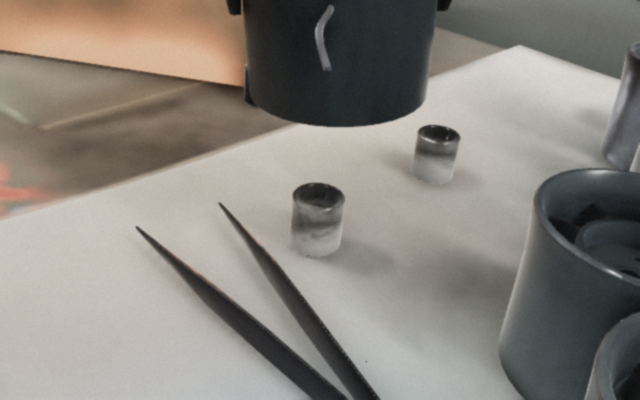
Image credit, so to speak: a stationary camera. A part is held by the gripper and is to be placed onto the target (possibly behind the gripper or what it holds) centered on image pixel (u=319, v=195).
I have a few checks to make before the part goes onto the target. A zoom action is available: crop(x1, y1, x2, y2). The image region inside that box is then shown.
crop(140, 0, 450, 310)
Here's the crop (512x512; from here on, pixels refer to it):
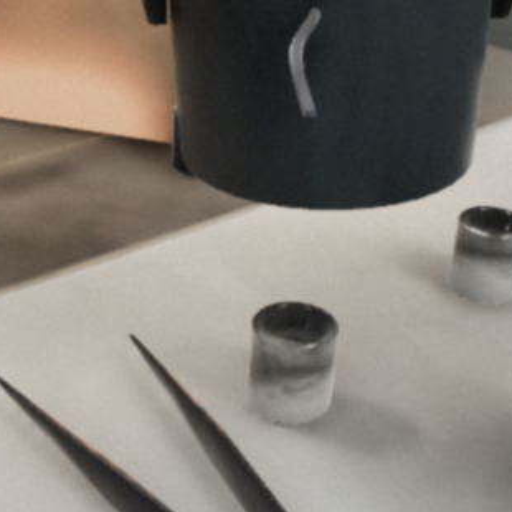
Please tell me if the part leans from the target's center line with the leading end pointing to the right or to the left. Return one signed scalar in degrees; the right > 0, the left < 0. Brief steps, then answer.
Leading end at (326, 148)
20 mm back along its center line: (329, 37)
If it were straight, that would be at (338, 37)
The difference has a component of 9.1 px to the left
At about 5.9 px/mm, that's 9.1 / 5.9 = 1.5 mm
Its upper end leans asin(1.5 / 20) = 4° that way, so its leading end points to the right
Answer: 4
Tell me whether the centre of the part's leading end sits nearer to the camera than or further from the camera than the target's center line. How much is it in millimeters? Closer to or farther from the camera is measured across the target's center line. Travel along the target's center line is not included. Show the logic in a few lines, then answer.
Leading end at (326, 148), target at (295, 322)
Gap along the axis ≈ 39.9 mm
Pushed straight on, it lands at (306, 336)
Its miss has a component of 12.4 px nearer to the camera
Scale that way ≈ 2.59 px/mm
Offset = 12.4 / 2.59 = 4.8 mm
Answer: Nearer, 4.8 mm
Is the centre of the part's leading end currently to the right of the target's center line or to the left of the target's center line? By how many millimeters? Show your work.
Leading end at (326, 148), target at (295, 322)
Gap along the axis ≈ 39.9 mm
Pushed straight on, it lands at (306, 336)
Its miss has a component of 12.4 px to the right
Scale that way ≈ 4.97 px/mm
Offset = 12.4 / 4.97 = 2.5 mm
Answer: Right, 2.5 mm
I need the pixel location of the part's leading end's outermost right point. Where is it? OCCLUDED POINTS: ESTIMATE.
(473, 152)
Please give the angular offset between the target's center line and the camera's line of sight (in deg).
59°
